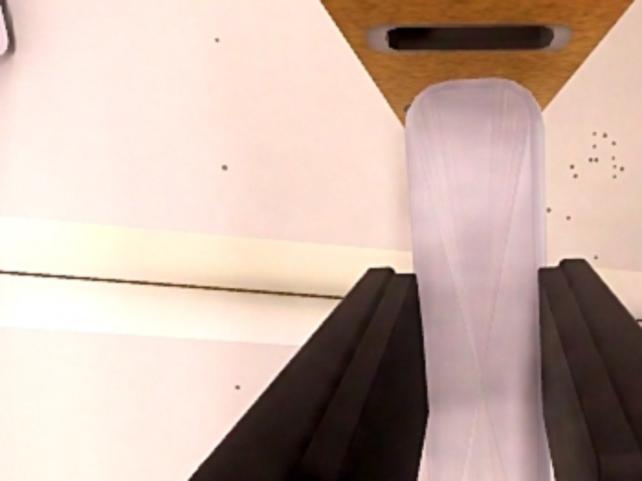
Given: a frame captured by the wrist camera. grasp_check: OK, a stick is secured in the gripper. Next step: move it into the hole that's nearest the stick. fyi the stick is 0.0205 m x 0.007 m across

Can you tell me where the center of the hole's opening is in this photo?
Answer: (470, 38)
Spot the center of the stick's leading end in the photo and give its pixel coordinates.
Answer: (472, 80)
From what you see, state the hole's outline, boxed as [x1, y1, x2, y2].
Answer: [385, 26, 553, 50]
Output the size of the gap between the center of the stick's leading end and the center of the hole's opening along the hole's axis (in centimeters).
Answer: 0.38
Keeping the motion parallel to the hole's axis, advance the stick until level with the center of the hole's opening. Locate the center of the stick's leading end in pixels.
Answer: (470, 51)
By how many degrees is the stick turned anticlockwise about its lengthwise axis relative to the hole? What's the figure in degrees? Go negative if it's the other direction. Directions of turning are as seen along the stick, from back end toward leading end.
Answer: +10.6
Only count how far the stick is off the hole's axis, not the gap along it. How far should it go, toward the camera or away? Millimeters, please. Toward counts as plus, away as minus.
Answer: +5.1 mm
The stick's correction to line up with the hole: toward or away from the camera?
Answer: Toward
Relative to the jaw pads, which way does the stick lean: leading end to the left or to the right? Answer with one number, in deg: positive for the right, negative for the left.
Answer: +0.7
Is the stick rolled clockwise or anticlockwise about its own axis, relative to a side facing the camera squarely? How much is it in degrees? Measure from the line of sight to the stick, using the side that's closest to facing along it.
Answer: 8.4 deg anticlockwise
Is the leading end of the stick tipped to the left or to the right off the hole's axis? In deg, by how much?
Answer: 0.4 deg right
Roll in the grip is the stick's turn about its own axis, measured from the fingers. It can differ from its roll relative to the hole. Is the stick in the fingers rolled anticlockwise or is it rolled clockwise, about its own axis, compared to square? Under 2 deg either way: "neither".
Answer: anticlockwise
